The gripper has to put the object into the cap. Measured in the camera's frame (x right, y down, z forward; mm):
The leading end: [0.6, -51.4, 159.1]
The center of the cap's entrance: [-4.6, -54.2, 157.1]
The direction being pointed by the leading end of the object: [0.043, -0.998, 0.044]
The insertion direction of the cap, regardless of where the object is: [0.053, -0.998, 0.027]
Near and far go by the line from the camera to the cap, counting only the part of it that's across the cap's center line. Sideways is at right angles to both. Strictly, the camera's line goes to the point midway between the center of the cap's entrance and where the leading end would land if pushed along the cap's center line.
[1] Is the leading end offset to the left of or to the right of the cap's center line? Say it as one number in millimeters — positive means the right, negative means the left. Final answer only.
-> 5
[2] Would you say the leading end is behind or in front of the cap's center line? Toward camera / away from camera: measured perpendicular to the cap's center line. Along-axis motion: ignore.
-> behind
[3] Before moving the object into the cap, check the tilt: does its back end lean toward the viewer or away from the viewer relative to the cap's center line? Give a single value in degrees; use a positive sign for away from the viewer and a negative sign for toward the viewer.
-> -1
